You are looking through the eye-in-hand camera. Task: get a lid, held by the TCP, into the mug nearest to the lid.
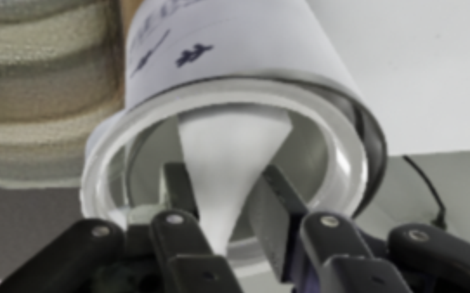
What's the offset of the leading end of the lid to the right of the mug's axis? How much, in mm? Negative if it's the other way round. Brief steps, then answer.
Leading end at (215, 177), mug at (252, 185)
Gap along the axis ≈ 2.0 mm
Pushed straight in, it lands at (214, 173)
Its miss has a component of 34.3 px to the left
Scale that way ≈ 2.97 px/mm
Offset = 34.3 / 2.97 = 11.5 mm
So: -11.5
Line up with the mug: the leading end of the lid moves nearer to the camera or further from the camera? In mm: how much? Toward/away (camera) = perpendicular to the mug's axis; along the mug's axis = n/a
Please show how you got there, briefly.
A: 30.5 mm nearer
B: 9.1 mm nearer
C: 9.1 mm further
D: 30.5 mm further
Leading end at (215, 177), mug at (252, 185)
Gap along the axis ≈ 2.0 mm
Pushed straight in, it lands at (214, 173)
Its miss has a component of 18.4 px nearer to the camera
Scale that way ≈ 2.02 px/mm
Offset = 18.4 / 2.02 = 9.1 mm
So: C
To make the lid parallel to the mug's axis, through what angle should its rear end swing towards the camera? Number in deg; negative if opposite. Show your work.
If it were straight, the lid would be seen about 45° from end-on
It's seen about 47° from end-on
Its rear end leans 47 - 45 = 2° further from the camera, so its leading end points nearer to the camera
So: 2
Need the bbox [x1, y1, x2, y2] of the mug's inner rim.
[129, 83, 382, 259]
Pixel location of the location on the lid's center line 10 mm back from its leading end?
(219, 200)
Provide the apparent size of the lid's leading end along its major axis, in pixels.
255 px
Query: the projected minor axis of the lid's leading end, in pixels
174 px
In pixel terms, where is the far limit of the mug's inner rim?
(265, 257)
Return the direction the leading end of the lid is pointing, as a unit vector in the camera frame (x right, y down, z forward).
[0.02, -0.68, 0.73]
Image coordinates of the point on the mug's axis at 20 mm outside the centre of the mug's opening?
(263, 230)
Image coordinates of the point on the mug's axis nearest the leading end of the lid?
(253, 189)
